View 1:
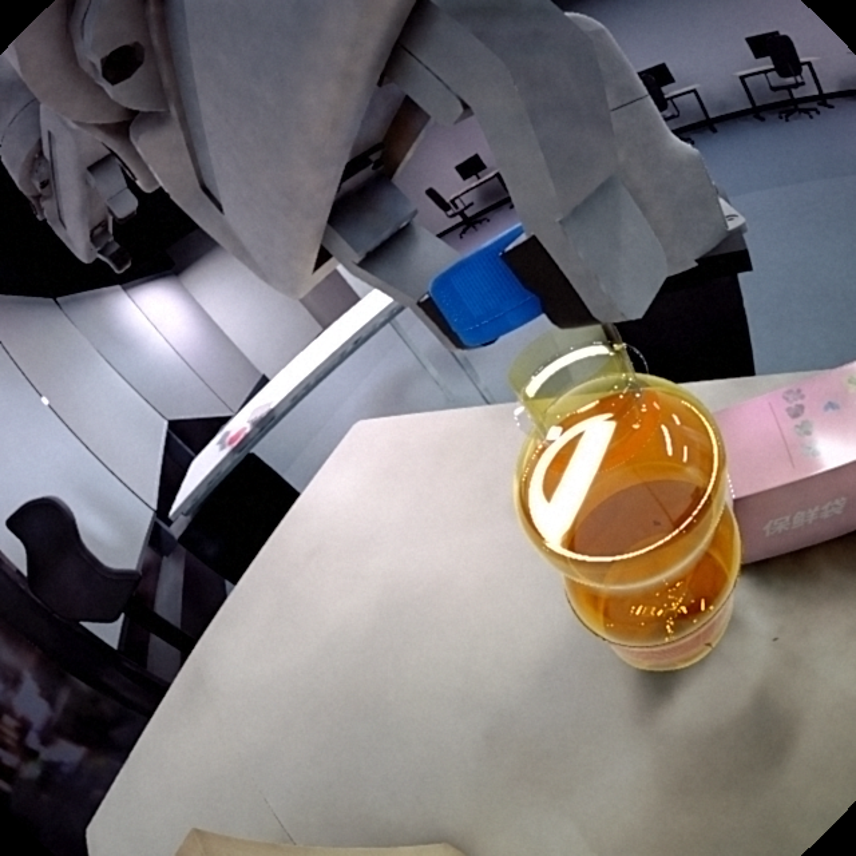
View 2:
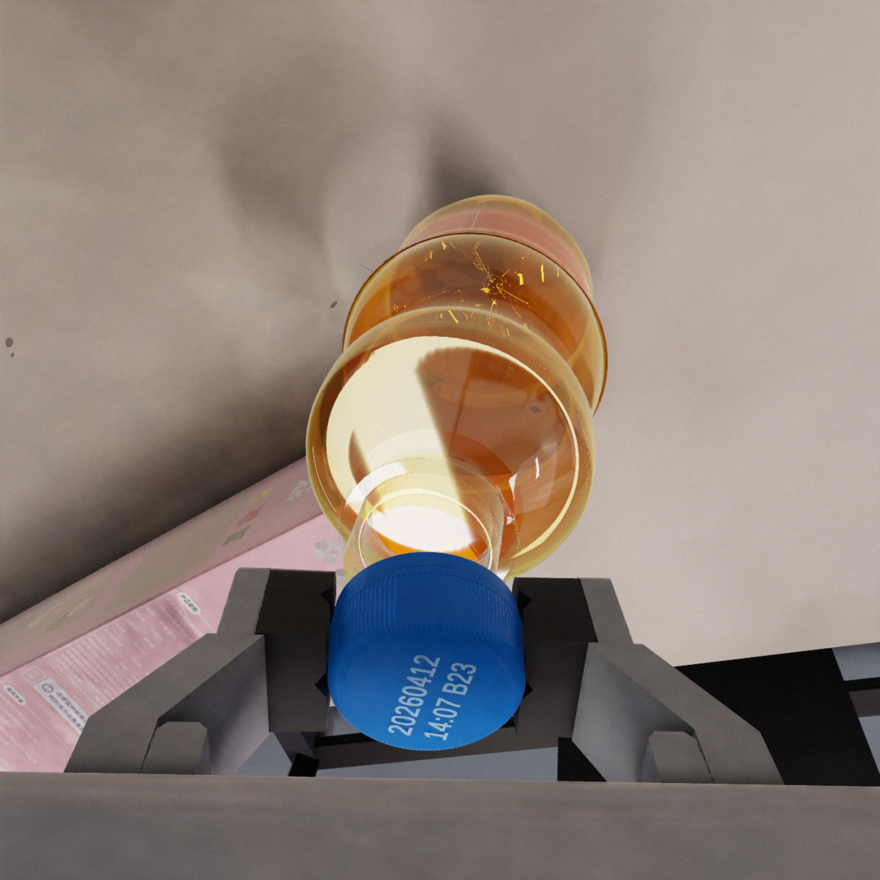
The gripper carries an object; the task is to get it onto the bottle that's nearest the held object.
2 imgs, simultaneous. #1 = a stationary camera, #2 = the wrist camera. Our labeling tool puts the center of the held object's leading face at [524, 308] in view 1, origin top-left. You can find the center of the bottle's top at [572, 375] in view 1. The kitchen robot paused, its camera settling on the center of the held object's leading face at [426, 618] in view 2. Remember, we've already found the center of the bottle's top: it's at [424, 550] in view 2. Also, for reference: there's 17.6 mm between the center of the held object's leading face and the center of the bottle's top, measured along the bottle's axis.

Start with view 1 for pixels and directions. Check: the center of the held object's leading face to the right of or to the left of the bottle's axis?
Left
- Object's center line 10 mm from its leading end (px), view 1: [497, 265]
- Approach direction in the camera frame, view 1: [0.57, 0.68, 0.45]
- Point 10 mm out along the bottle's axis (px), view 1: [553, 337]
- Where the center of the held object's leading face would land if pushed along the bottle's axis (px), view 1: [562, 374]
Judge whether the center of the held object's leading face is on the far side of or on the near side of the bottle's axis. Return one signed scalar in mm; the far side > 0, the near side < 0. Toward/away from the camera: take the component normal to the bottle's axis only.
2
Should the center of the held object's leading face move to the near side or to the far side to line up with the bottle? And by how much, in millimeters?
2 mm to the near side
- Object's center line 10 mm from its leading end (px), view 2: [426, 670]
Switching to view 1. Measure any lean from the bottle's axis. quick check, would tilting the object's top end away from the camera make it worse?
yes
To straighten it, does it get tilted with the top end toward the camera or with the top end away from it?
Top toward
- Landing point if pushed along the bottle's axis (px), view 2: [442, 550]
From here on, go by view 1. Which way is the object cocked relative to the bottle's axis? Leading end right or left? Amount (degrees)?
1° right
